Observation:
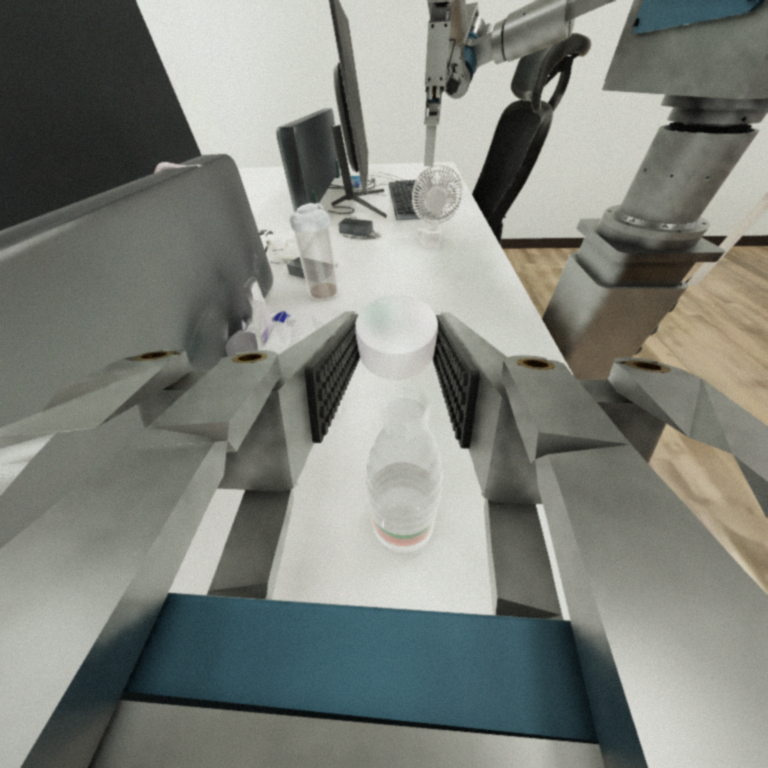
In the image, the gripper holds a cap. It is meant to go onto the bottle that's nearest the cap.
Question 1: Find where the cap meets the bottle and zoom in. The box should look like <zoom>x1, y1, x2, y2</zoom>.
<zoom>320, 260, 500, 440</zoom>
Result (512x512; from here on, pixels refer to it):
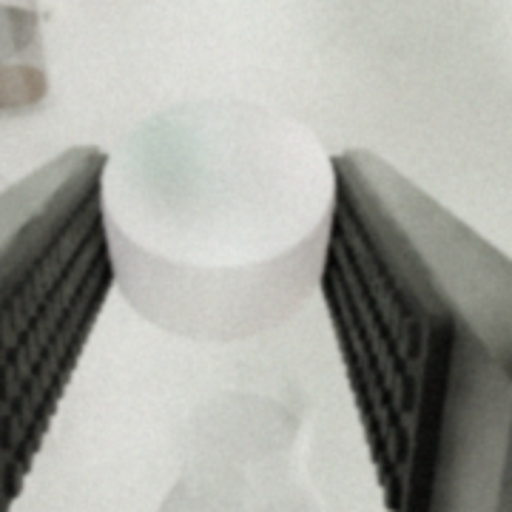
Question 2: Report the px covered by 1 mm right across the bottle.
5.3
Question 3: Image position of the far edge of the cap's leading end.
(219,184)
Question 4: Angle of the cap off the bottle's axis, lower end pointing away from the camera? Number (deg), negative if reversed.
+10.7
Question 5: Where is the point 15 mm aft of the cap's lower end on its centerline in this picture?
(217,194)
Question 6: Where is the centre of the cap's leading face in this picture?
(217,260)
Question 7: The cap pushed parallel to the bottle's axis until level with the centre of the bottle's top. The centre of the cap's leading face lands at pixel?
(217,407)
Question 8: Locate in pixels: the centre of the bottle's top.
(241,407)
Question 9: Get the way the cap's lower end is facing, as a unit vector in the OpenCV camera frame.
[0.03, 0.54, 0.84]
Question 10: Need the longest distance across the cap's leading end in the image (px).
207 px
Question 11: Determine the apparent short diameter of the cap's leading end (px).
162 px
